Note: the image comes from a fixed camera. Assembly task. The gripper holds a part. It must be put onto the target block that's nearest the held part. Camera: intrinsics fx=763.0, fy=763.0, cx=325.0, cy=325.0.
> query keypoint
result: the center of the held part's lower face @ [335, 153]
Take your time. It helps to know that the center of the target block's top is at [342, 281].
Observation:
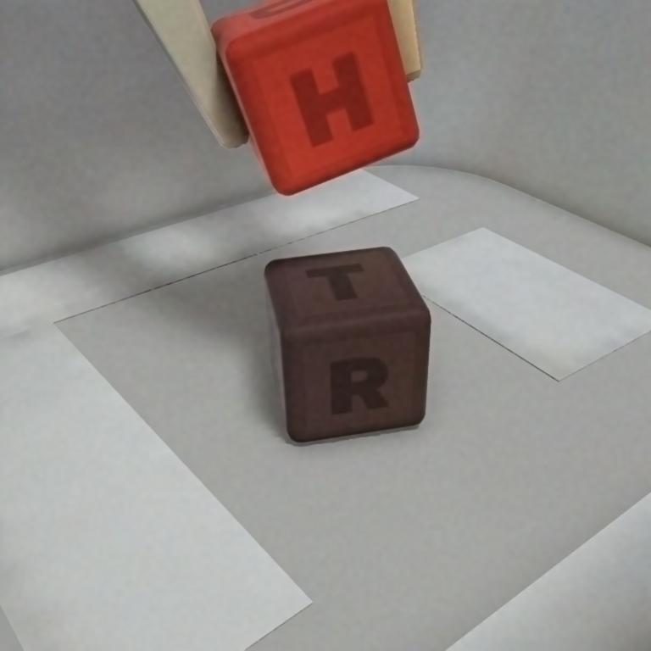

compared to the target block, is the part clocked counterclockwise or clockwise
counterclockwise
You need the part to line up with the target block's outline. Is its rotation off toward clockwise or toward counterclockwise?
It's off toward counterclockwise.
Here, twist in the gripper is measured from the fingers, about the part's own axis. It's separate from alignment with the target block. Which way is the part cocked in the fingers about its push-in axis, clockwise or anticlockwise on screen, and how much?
anticlockwise, 1.5°
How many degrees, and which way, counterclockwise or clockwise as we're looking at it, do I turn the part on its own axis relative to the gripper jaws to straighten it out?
1.5 degrees clockwise
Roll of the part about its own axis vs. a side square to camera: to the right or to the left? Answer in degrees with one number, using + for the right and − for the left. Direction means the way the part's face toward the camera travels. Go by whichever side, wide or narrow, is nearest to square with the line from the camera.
8.3
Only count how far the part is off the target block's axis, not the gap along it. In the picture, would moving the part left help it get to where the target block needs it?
No
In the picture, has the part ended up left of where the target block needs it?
Yes
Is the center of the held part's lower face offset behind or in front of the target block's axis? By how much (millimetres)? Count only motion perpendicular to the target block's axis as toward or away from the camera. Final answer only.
behind, 17.4 mm
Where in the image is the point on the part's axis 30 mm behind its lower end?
[294, 24]
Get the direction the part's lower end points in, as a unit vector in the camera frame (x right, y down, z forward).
[0.30, 0.80, 0.53]
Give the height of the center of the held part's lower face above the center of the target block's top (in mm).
24.6 mm
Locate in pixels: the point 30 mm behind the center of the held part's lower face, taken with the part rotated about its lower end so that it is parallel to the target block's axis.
[332, 18]
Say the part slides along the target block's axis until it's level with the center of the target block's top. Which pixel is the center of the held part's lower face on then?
[337, 246]
